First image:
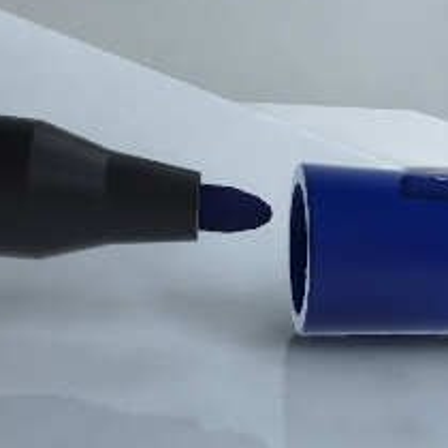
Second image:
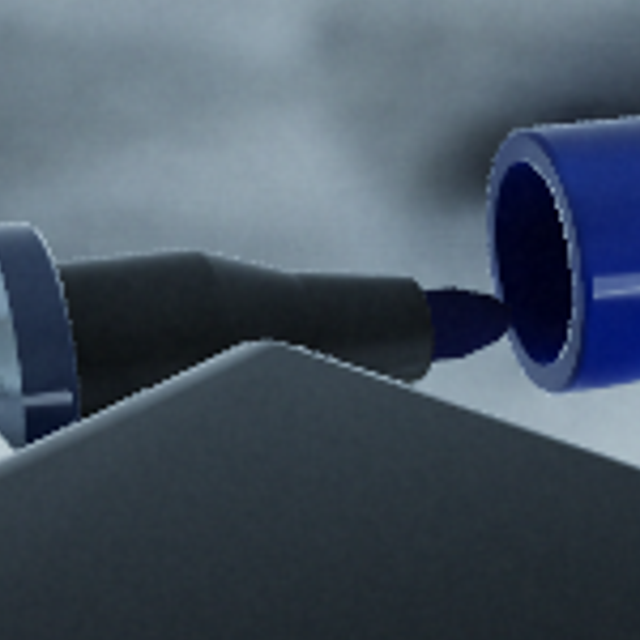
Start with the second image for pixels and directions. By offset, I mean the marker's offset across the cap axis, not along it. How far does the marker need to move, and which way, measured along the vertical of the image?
3 mm toward the top

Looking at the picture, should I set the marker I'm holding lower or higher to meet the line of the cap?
higher

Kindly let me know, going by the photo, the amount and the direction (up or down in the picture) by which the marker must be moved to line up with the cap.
Up, 3 mm

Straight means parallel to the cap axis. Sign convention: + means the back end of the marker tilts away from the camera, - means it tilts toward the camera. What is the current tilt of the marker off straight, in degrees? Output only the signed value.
-5

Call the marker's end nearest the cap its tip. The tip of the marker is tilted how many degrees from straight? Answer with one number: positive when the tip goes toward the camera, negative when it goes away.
-5°

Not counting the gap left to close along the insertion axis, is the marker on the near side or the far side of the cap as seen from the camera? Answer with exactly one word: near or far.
near

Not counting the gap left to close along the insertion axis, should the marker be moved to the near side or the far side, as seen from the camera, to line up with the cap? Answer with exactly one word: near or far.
far

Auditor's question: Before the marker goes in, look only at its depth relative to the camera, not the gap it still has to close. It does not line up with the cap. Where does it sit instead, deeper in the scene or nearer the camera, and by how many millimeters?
Nearer the camera, 2 mm
